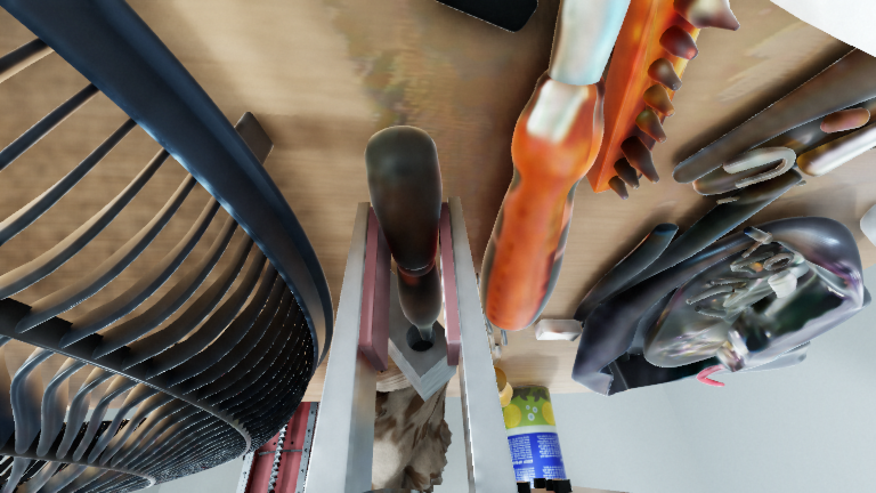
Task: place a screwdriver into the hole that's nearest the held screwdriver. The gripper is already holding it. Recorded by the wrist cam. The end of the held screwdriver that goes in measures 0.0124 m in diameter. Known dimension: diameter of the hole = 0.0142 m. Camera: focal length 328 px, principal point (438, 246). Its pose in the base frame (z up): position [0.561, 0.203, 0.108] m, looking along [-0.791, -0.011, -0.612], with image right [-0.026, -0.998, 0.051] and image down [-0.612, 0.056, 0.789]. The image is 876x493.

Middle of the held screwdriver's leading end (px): (426, 337)
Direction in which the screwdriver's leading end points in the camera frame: [0.03, 0.66, 0.75]
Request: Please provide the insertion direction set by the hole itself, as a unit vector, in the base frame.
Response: [-1.00, 0.01, 0.00]
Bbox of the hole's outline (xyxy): [405, 322, 436, 351]
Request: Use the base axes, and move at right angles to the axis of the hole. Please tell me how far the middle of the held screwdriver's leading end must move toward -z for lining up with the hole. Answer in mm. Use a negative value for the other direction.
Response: 0
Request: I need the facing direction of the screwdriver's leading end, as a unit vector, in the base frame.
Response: [-1.00, -0.01, 0.06]
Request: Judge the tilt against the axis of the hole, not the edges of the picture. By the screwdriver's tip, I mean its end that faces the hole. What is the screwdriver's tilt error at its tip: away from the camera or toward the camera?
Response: The tip is off by 4° toward the camera.
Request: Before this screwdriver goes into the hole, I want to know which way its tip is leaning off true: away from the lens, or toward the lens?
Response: Toward the lens
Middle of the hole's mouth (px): (421, 336)
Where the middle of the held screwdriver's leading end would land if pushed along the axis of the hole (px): (426, 337)
